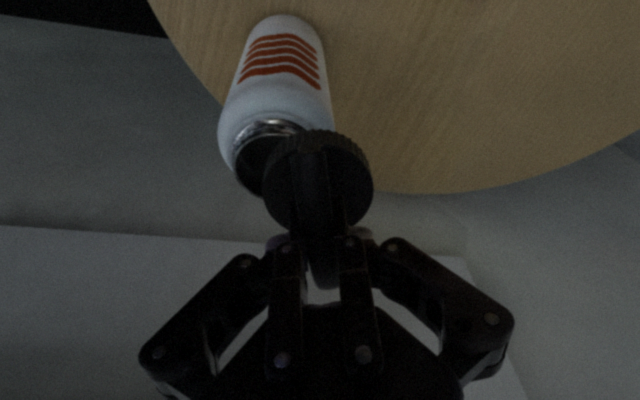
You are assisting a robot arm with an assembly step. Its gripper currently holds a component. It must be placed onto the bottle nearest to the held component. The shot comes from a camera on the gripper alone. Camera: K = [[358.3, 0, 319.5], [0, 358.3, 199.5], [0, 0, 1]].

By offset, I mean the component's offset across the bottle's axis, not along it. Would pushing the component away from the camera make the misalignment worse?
No
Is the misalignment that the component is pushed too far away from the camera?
No
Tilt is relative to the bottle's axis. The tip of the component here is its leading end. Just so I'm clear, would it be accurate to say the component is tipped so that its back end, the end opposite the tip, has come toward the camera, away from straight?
Yes
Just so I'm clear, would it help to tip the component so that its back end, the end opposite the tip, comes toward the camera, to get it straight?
No
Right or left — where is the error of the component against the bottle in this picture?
Right
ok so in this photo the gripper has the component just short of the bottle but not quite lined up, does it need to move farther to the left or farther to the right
farther to the left
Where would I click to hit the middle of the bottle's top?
(274, 170)
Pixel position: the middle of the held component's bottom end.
(317, 177)
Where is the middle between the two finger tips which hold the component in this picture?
(318, 210)
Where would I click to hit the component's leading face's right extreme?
(369, 178)
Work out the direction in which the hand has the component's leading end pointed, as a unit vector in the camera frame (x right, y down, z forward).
[-0.03, -0.57, 0.82]
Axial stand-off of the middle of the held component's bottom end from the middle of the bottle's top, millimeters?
15.0 mm
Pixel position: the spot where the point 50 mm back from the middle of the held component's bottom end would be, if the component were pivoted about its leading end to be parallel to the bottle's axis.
(321, 232)
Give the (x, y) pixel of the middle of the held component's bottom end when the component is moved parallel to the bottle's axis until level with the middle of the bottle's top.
(316, 164)
